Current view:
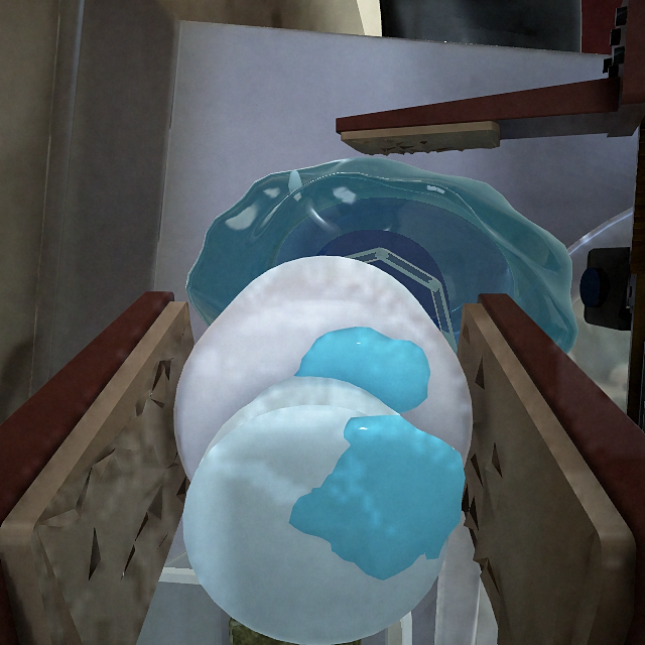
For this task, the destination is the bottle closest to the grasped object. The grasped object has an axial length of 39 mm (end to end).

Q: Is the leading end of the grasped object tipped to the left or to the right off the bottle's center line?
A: Left

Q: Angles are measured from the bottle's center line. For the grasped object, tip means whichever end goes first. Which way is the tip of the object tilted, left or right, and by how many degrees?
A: Left, 8 degrees

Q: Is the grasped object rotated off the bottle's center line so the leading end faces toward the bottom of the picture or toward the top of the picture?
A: Up

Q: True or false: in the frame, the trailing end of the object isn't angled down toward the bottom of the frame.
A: False

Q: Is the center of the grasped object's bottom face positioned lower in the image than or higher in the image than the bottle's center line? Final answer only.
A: Lower

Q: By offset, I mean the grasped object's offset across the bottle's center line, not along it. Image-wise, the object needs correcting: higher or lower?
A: Higher

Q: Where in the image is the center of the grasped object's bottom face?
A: (325, 369)

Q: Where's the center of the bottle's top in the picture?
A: (365, 338)

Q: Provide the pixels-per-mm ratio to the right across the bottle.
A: 7.1

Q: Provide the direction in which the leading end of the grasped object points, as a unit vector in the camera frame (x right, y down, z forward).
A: [0.02, -0.21, 0.98]

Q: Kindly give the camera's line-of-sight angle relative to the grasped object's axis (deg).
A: 17

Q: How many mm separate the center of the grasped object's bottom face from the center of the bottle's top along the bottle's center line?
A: Hard to tell from nearly end-on: about 0 to 10 mm. A side view would settle it.

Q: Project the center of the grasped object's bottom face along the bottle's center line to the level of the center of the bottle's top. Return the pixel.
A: (329, 364)

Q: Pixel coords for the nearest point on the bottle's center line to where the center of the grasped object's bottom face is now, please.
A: (363, 342)
